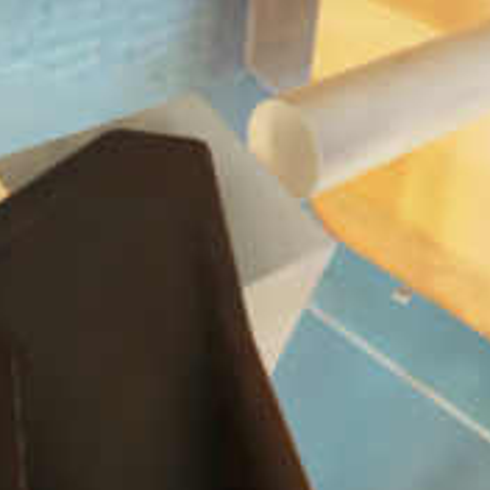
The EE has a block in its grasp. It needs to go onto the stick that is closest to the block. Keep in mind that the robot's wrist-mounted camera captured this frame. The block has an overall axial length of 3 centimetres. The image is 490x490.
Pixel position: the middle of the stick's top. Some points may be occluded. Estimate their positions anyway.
(282, 150)

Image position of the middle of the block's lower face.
(233, 238)

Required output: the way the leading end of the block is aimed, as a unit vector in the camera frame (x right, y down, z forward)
[0.74, -0.28, 0.62]

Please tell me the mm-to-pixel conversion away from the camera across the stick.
4.5

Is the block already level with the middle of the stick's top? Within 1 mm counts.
no

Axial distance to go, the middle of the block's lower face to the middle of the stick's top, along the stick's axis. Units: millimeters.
14.9 mm

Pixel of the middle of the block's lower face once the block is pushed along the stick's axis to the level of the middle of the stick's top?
(314, 200)

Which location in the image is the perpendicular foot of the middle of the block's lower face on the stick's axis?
(200, 184)

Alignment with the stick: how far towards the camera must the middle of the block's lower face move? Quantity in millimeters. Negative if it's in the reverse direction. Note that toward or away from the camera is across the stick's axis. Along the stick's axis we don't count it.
-2.0

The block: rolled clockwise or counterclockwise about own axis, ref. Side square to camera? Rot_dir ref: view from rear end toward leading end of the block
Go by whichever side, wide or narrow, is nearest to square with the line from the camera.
counterclockwise

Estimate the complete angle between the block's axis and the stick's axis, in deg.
0.7

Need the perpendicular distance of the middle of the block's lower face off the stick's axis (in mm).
8.4
